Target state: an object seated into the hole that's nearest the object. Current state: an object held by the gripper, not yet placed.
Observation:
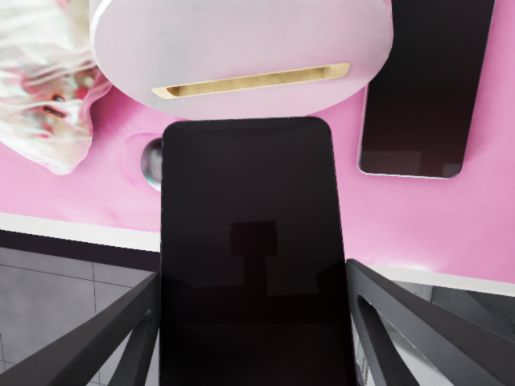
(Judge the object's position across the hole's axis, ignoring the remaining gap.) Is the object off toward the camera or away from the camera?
toward the camera

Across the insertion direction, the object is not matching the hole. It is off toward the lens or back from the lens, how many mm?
Toward the lens, 3.0 mm.

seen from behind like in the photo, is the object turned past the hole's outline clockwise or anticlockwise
clockwise

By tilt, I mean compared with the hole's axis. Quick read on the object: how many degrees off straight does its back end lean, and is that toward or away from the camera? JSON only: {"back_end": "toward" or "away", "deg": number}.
{"back_end": "toward", "deg": 7}

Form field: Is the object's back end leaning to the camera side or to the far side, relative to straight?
The back end leans 7° to the camera side.

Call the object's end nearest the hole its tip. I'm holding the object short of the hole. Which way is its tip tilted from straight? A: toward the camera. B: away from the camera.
B
